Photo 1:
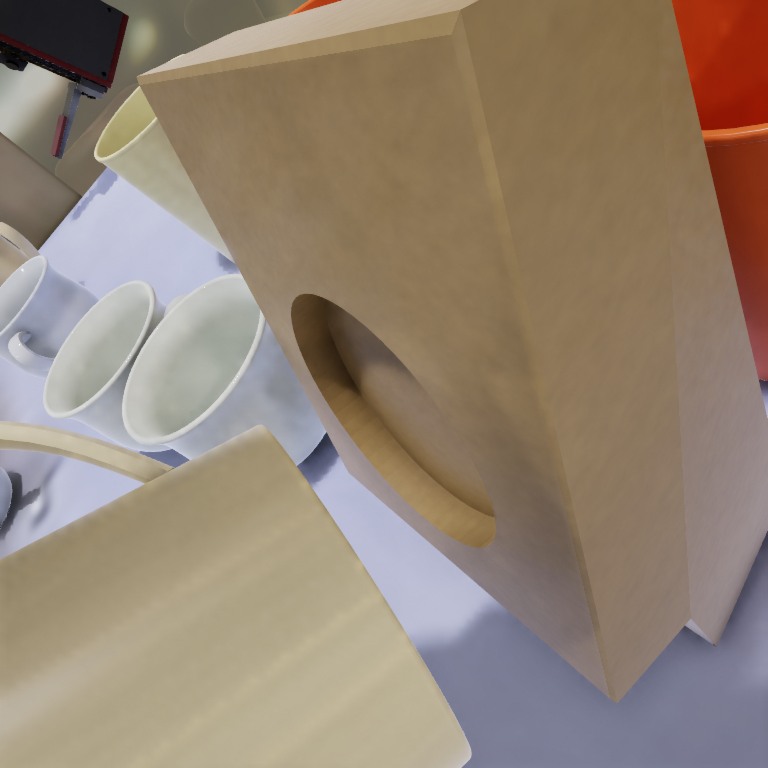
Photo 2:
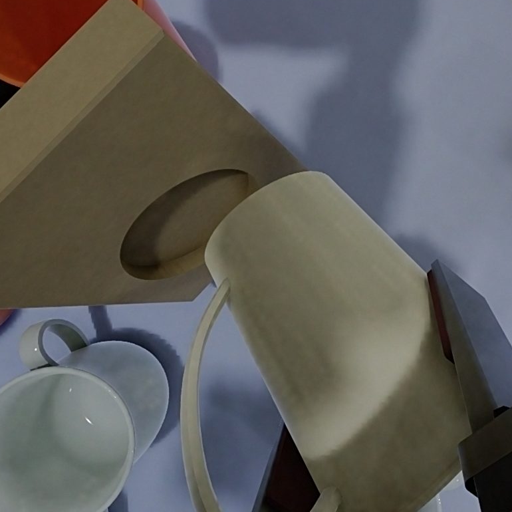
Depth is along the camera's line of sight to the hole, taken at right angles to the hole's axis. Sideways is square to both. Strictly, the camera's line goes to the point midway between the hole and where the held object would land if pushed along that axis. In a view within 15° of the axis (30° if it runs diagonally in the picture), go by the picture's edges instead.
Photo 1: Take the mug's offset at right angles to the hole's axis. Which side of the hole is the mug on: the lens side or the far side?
the lens side

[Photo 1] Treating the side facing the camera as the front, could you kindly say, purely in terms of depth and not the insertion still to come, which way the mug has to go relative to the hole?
Toward the back

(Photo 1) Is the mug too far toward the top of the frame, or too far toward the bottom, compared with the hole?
Too far toward the bottom

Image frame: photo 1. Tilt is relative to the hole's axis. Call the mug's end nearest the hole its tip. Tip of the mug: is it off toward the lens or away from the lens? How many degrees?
Toward the lens, 3°

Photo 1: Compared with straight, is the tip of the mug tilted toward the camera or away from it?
The tip is tilted 3° toward the camera.

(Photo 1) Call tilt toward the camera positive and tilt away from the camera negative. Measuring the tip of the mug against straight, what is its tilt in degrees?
+3°

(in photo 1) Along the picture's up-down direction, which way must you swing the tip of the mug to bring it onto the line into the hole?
Upward

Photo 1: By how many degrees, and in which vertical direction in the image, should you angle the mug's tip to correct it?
5° up

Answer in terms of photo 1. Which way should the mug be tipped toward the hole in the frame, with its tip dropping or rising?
rising
